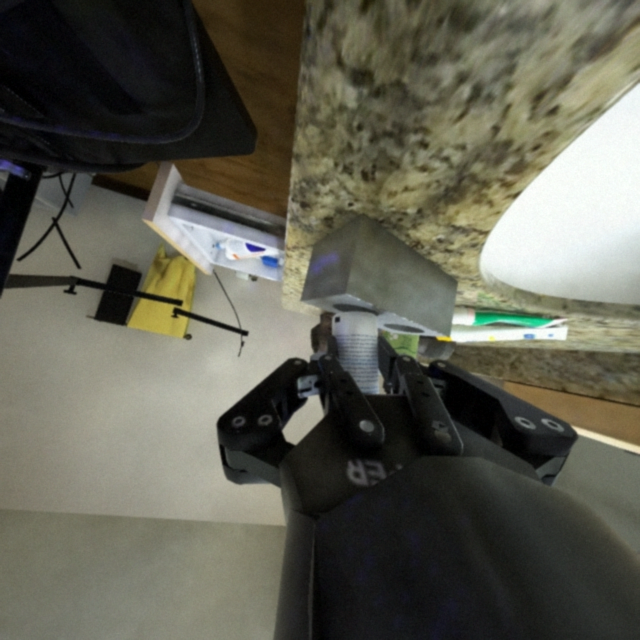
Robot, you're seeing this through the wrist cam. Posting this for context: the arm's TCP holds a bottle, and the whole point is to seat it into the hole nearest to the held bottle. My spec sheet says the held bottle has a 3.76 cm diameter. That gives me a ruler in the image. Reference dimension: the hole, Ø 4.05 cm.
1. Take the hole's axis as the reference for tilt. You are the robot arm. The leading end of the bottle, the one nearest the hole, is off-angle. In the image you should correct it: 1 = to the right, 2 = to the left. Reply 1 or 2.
1

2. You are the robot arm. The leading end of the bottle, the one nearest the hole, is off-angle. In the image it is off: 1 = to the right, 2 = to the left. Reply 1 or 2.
2

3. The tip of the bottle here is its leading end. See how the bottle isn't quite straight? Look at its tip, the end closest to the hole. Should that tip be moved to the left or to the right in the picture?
Right
